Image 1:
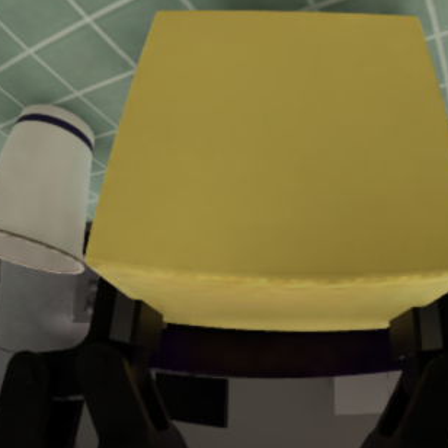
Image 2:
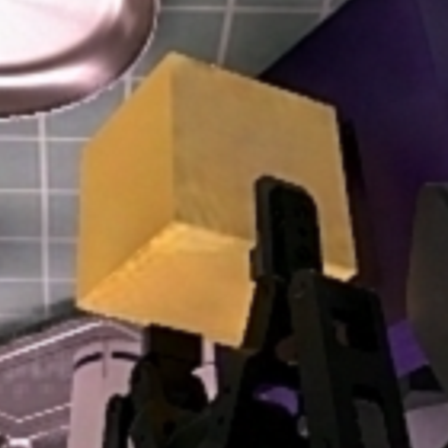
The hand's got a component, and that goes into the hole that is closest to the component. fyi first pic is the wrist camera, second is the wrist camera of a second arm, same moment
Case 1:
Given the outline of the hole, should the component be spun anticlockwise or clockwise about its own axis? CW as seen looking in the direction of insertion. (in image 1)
anticlockwise

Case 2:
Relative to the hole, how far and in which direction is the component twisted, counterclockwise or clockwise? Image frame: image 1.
It's twisted 2° clockwise.

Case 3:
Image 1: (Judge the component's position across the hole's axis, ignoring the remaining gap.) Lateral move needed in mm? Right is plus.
-3.2 mm

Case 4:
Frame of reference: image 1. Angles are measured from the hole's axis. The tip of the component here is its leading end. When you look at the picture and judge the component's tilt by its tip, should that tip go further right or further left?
The tip should go further left.

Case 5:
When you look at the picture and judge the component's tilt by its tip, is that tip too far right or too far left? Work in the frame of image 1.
The tip is too far right.
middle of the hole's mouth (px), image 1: [267, 241]
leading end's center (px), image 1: [278, 234]
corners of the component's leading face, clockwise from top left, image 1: [187, 147], [372, 153], [387, 328], [162, 322]
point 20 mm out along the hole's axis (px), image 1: [271, 222]
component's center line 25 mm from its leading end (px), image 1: [279, 205]
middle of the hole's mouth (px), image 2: [300, 238]
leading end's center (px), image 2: [285, 229]
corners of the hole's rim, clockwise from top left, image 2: [233, 203], [352, 116], [383, 282], [248, 358]
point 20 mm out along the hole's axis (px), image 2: [258, 224]
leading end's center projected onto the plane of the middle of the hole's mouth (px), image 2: [305, 235]
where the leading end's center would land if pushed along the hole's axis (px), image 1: [275, 243]

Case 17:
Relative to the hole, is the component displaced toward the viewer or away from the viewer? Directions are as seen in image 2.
Toward the viewer

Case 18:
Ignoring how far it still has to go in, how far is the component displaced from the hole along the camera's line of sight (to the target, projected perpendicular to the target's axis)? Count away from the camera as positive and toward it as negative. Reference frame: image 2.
-2.8 mm

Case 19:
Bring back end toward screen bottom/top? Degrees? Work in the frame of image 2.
Toward screen top, 2°
